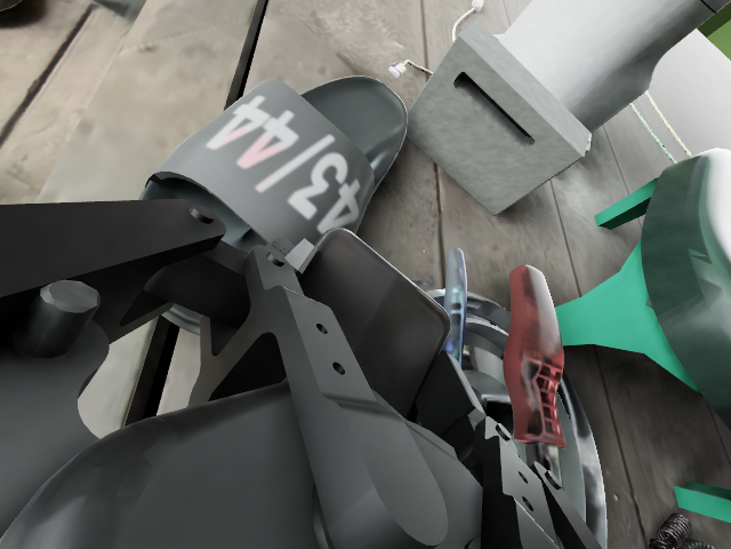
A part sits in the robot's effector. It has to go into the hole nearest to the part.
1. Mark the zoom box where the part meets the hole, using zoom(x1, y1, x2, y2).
zoom(230, 20, 680, 470)
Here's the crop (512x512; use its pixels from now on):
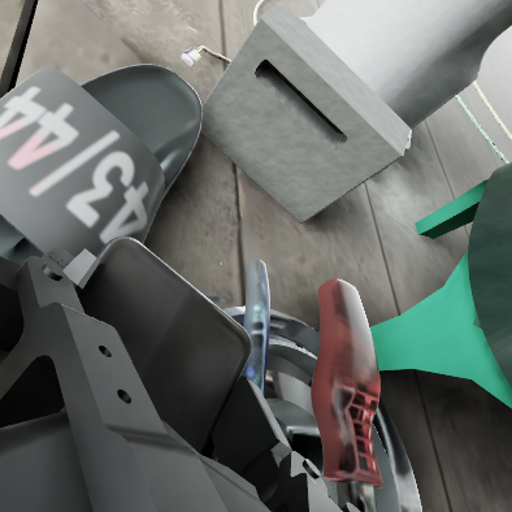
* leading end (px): (190, 286)
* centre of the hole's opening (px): (300, 106)
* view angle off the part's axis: 65°
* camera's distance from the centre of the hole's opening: 27.3 cm
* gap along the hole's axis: 169 mm
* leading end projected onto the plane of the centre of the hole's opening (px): (305, 107)
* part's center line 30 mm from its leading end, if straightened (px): (152, 345)
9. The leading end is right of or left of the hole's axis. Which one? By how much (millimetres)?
right, 3 mm
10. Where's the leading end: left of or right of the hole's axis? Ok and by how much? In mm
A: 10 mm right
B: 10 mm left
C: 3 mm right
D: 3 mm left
C
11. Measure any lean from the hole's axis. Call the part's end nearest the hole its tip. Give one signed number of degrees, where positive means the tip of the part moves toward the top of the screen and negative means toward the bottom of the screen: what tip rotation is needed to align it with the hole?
-10
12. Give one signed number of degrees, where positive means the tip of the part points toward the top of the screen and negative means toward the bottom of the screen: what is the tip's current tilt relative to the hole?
10
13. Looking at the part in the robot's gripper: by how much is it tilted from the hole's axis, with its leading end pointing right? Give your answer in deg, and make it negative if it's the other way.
2
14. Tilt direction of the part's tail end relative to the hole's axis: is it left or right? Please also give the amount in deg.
left, 2°
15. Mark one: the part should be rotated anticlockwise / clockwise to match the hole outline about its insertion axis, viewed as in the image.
anticlockwise
